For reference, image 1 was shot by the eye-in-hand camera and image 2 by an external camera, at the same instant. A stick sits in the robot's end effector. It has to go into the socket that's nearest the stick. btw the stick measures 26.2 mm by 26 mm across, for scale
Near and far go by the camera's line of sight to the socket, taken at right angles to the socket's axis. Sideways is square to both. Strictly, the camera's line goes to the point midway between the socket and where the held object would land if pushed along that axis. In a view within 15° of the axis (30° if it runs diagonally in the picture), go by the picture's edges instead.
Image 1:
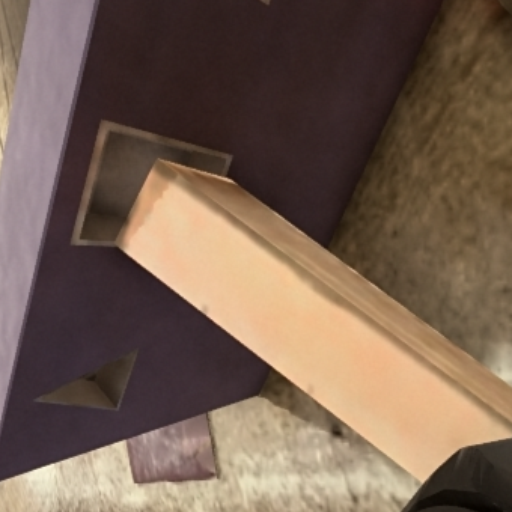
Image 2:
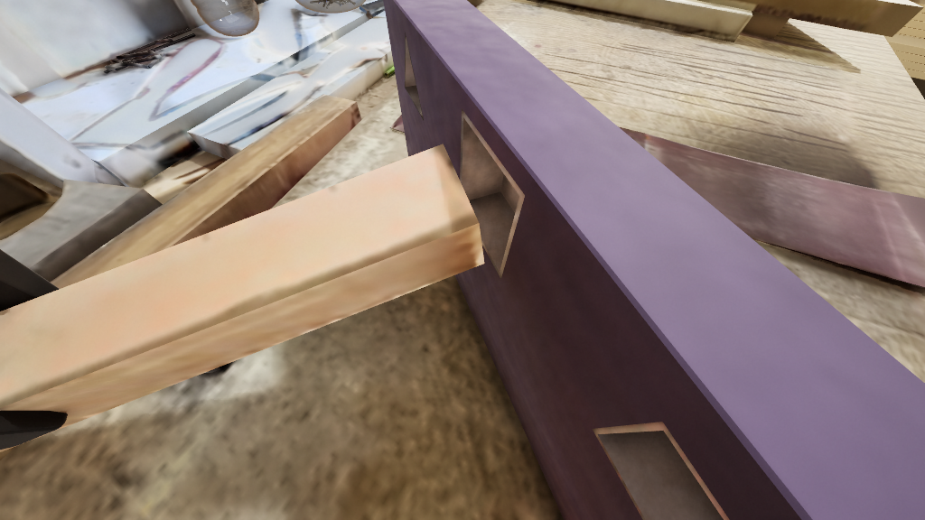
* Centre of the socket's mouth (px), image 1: (158,196)
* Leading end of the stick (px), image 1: (177,208)
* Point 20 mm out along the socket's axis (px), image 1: (200,232)
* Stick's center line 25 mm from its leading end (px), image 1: (243,258)
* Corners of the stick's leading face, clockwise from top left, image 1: (157,158), (230,179), (193,247), (114,243)
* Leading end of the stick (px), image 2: (465,208)
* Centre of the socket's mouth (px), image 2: (482,200)
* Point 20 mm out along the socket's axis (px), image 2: (414,219)
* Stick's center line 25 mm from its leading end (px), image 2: (384,239)
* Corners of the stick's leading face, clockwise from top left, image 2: (443,143), (479,223), (484,263), (456,199)
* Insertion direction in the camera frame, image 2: [0.93, -0.30, 0.22]
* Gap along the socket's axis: 0.0047 m
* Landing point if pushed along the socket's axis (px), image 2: (480,204)
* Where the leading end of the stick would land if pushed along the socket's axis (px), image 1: (168,200)
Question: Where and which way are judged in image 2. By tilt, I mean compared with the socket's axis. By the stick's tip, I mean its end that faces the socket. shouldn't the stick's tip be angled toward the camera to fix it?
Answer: no
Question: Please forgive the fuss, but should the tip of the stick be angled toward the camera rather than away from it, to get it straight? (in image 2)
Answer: No
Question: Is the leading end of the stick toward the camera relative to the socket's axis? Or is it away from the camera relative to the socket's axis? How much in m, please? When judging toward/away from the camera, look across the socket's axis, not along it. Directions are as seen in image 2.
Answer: 0.0027 m away
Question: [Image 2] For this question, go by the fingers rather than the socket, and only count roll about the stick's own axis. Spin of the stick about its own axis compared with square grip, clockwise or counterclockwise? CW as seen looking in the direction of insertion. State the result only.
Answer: Clockwise
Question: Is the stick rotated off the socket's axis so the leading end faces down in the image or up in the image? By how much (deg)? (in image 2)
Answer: 5° up
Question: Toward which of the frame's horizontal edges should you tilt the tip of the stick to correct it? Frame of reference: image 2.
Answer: Toward the bottom edge
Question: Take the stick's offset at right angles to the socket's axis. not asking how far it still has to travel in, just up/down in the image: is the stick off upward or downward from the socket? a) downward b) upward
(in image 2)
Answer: a
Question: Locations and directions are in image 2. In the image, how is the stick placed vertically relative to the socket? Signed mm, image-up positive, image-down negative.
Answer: -1.1 mm
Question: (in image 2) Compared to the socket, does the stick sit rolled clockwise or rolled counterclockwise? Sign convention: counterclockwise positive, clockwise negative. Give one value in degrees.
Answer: -8
